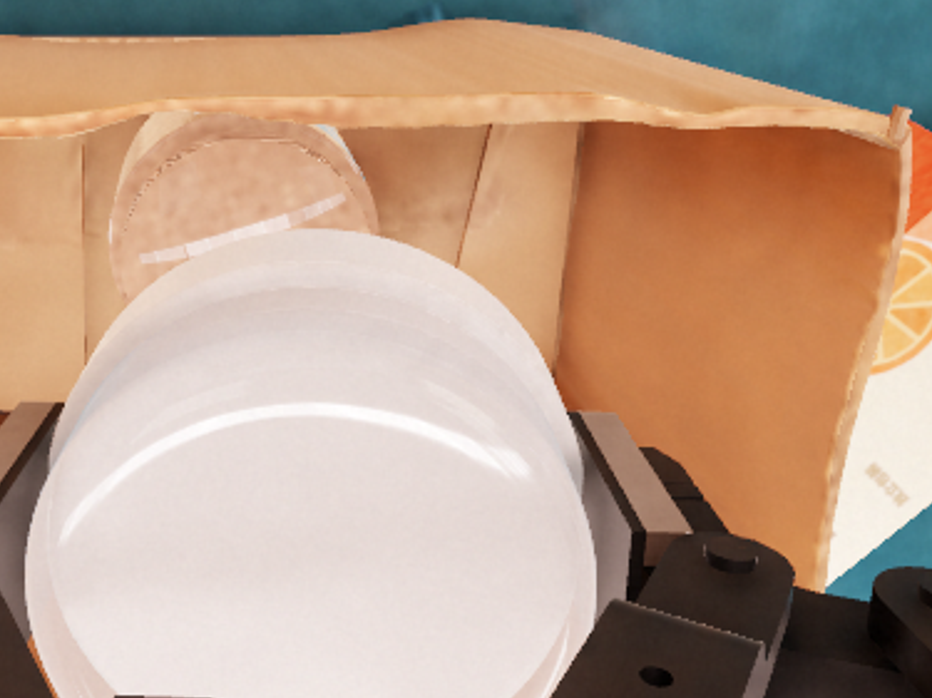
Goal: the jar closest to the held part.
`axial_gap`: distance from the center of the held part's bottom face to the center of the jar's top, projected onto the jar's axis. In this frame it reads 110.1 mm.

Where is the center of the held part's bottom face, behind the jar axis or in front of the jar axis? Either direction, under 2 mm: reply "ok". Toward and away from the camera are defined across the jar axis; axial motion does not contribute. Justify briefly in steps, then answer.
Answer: Leading end at [316, 464], jar at [248, 265]
Gap along the axis ≈ 110.1 mm
Pushed straight on, it lands at [266, 227]
Its miss has a component of 34.1 px toward the viewer
Scale that way ≈ 3.92 px/mm
Offset = 34.1 / 3.92 = 8.7 mm
=> in front
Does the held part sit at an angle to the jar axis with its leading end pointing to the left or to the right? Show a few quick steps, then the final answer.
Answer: Leading end at [316, 464]
30 mm back along its center line: [309, 592]
If it were straight, that would be at [344, 596]
The difference has a component of 34.3 px to the left
At about 8.55 px/mm, that's 34.3 / 8.55 = 4.0 mm
Its back end leans asin(4.0 / 30) = 8° that way, so its leading end points to the right
=> right
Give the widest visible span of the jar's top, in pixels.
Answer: 252 px
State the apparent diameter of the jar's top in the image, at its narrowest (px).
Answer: 235 px
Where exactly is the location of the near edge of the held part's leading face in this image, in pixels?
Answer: [278, 230]
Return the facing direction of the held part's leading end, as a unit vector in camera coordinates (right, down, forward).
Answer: [0.03, -0.33, 0.94]
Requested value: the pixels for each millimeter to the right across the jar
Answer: 4.1
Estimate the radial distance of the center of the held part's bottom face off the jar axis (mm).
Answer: 10.4 mm
